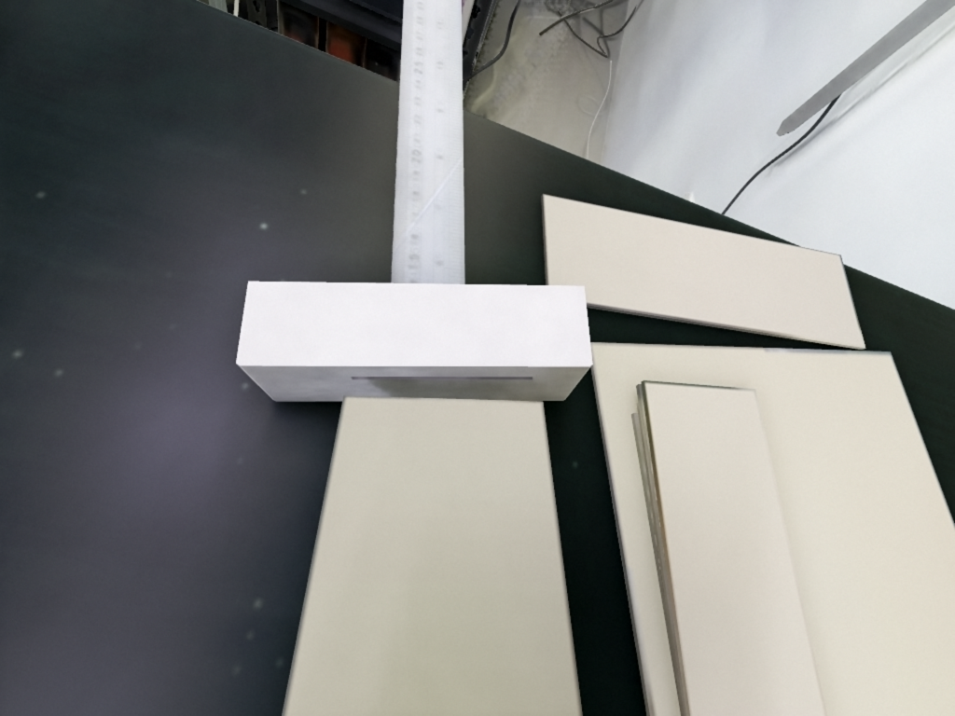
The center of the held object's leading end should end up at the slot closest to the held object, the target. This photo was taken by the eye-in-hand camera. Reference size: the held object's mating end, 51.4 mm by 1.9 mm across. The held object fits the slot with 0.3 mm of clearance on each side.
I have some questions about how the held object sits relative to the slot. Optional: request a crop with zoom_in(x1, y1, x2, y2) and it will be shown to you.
zoom_in(120, 166, 670, 716)
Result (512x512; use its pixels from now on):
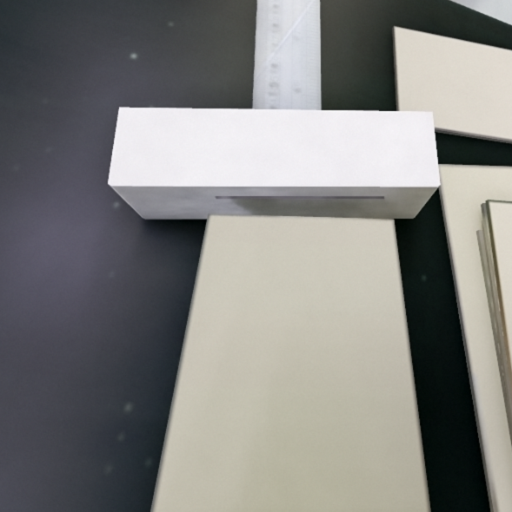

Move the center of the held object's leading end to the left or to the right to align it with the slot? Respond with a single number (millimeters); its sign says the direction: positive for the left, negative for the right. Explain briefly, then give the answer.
Leading end at x=302, y=218, slot at x=301, y=197
Gap along the axis ≈ 10.1 mm
Pushed straight in, it lands at x=302, y=184
Its miss has a component of 0.9 px to the right
Scale that way ≈ 3.38 px/mm
Offset = 0.9 / 3.38 = 0.3 mm
=> 0.3

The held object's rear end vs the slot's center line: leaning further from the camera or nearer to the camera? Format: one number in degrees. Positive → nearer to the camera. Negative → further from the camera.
21

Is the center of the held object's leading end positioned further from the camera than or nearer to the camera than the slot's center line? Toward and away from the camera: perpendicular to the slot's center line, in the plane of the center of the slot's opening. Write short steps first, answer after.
Leading end at x=302, y=218, slot at x=301, y=197
Gap along the axis ≈ 10.1 mm
Pushed straight in, it lands at x=302, y=184
Its miss has a component of 13.1 px nearer to the camera
Scale that way ≈ 1.13 px/mm
Offset = 13.1 / 1.13 = 11.6 mm
=> Nearer

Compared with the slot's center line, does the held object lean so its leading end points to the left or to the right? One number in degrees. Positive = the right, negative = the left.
1

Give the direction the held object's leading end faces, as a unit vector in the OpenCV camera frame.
[-0.02, -0.74, 0.67]

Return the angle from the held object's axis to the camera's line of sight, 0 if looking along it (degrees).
52

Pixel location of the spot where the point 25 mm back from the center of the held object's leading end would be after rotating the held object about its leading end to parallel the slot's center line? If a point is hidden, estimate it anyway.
x=302, y=310
